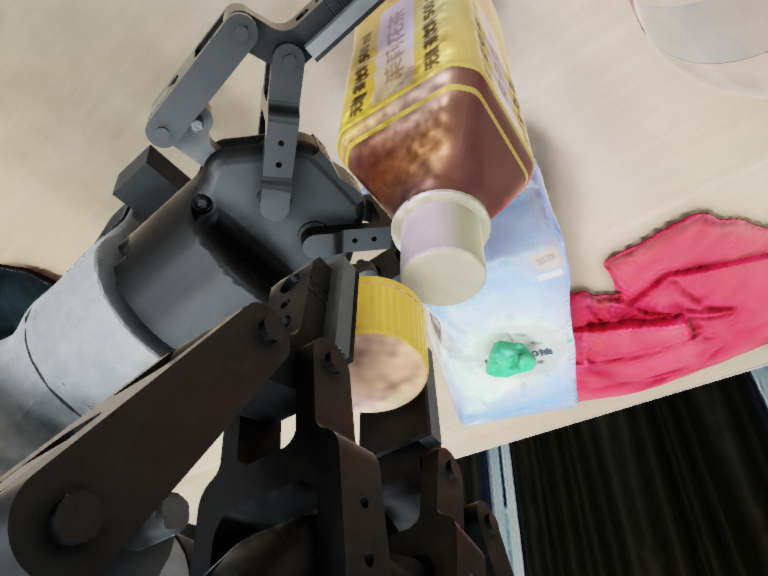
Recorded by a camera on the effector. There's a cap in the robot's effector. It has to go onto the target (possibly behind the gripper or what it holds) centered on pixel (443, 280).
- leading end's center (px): (370, 319)
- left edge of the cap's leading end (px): (314, 320)
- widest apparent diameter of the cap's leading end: 110 px
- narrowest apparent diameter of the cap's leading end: 82 px
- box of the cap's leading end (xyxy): [314, 275, 424, 357]
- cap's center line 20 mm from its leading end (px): (368, 370)
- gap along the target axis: 10.9 mm
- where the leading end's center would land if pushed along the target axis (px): (371, 291)

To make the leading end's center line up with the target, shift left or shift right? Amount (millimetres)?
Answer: right, 21.4 mm

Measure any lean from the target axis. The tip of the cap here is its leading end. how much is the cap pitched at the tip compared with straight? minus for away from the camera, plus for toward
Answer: -9.7°

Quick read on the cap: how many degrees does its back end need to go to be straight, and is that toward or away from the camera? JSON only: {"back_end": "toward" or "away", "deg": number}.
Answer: {"back_end": "away", "deg": 9.7}

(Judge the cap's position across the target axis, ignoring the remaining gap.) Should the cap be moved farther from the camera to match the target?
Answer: No
